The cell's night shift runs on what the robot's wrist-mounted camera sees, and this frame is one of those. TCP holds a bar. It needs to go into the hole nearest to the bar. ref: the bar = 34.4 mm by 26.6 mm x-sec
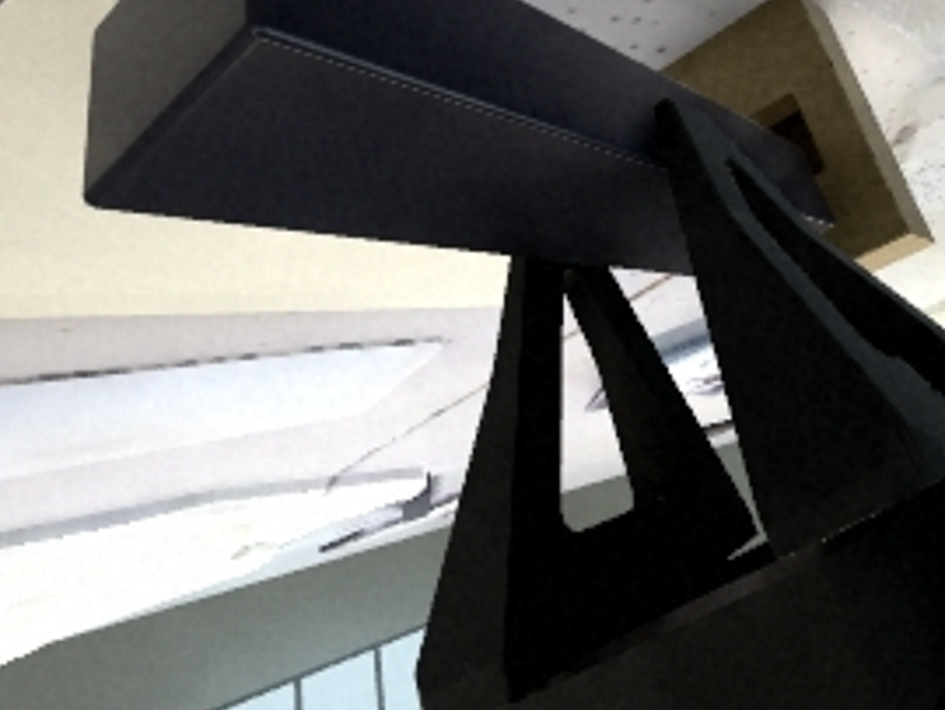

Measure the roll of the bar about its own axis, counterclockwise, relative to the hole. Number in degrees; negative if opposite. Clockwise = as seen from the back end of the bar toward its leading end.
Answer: 4
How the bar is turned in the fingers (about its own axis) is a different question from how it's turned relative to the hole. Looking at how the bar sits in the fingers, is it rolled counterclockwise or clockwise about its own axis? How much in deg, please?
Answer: 2° clockwise
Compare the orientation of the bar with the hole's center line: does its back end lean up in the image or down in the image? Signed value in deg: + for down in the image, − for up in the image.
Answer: 0
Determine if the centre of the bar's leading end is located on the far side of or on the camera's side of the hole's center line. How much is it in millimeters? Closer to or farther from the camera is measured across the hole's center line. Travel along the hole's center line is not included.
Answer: 13 mm to the camera's side
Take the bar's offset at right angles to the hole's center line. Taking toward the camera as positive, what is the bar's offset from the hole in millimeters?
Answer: 13 mm
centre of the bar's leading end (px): [768, 213]
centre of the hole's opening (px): [759, 156]
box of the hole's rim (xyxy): [700, 90, 826, 222]
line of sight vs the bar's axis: 28°
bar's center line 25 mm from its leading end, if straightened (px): [723, 199]
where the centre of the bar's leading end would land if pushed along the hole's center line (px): [778, 216]
